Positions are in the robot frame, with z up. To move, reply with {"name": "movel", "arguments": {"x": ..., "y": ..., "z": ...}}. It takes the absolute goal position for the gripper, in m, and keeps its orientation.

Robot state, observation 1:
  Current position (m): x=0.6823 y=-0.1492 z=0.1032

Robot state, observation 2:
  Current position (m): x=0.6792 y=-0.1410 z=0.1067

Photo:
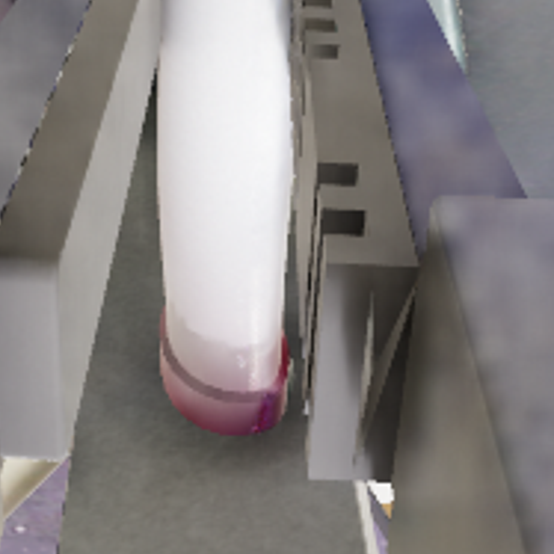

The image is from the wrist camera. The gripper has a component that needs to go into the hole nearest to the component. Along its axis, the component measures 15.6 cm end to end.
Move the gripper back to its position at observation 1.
{"name": "movel", "arguments": {"x": 0.6823, "y": -0.1492, "z": 0.1032}}
